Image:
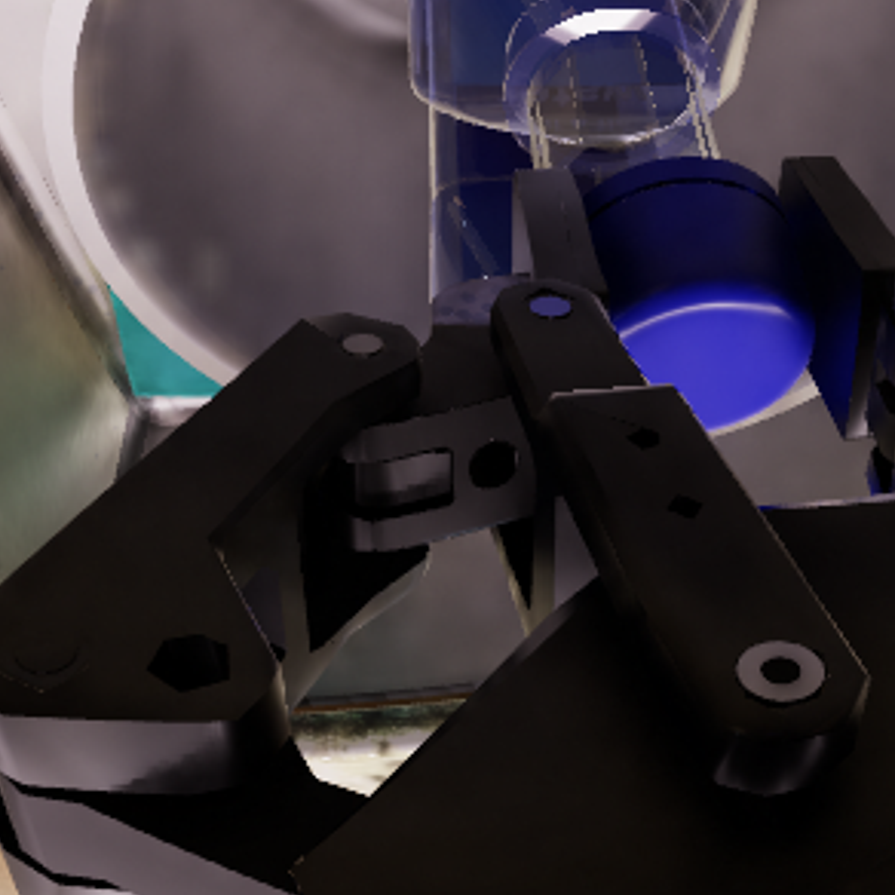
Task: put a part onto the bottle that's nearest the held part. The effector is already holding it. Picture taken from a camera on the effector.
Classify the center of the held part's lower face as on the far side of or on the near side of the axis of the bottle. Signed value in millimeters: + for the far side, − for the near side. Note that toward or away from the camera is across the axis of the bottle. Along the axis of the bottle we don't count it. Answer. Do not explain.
7
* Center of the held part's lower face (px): (672, 243)
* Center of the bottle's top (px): (632, 198)
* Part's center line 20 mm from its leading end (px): (696, 356)
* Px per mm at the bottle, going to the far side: 5.2
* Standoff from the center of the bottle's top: 3 mm
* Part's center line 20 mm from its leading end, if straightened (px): (695, 358)
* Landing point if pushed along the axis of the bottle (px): (669, 227)
